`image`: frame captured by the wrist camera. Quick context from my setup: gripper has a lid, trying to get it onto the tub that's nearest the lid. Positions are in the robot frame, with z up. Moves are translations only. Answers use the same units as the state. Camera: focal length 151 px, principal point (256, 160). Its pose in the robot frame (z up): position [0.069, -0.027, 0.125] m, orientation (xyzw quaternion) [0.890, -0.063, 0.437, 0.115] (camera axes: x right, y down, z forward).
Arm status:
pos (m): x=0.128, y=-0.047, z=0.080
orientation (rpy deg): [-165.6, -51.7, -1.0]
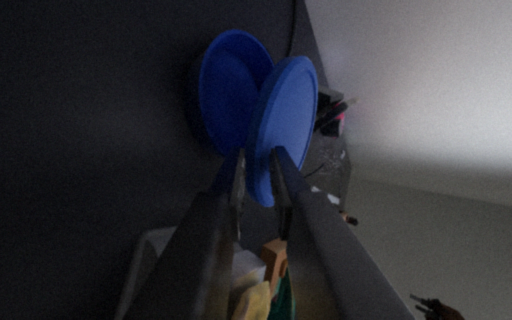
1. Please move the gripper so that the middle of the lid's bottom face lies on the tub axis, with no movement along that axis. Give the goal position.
x=0.124, y=-0.025, z=0.080
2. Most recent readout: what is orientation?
[-165.6, -51.7, -1.0]
